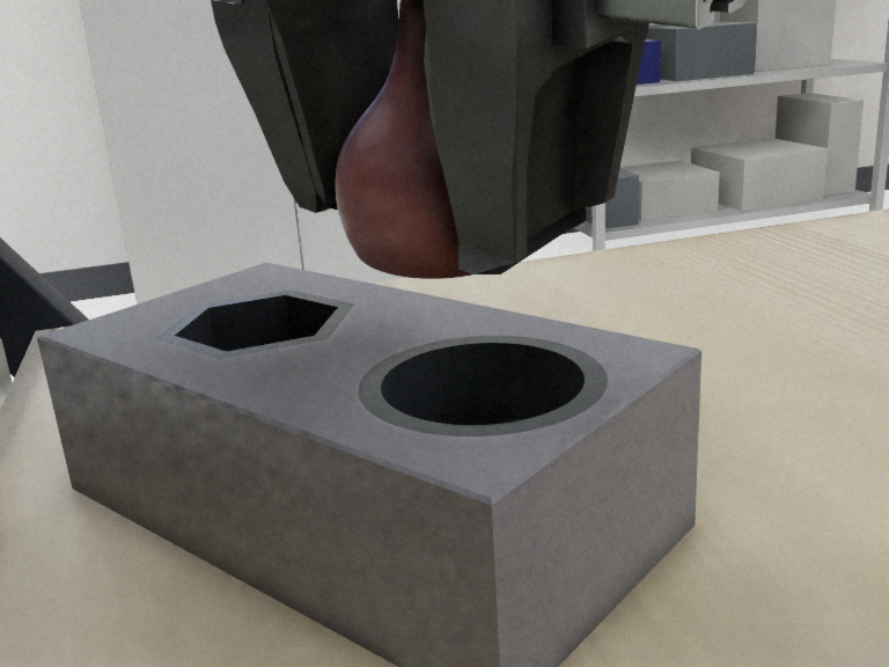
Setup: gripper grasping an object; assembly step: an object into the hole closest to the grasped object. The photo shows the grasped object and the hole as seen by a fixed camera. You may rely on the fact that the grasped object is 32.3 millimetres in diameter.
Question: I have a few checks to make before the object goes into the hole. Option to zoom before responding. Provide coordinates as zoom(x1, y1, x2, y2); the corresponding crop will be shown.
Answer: zoom(200, 80, 730, 610)
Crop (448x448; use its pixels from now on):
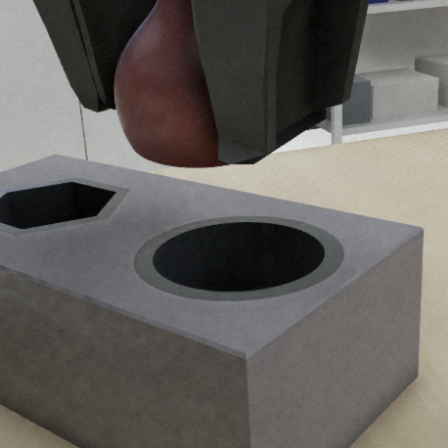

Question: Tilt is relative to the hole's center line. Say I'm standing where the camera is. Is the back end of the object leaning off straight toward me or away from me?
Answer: Toward

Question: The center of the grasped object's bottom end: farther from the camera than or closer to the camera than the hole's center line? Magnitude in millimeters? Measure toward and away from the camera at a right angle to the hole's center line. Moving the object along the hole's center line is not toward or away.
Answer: 3.4 mm farther

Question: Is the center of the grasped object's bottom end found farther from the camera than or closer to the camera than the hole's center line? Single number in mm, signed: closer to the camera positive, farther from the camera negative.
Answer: -3.4

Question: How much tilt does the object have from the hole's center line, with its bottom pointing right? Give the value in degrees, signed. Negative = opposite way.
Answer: -2

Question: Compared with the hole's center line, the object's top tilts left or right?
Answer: Right
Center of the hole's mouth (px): (238, 253)
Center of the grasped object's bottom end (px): (201, 137)
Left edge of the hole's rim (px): (152, 258)
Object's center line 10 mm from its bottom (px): (199, 88)
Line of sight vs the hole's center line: 67°
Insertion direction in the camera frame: [0.06, 0.94, 0.35]
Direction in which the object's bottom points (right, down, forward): [0.04, 0.87, 0.49]
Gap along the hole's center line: 23.6 mm
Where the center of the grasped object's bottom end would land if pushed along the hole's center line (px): (209, 248)
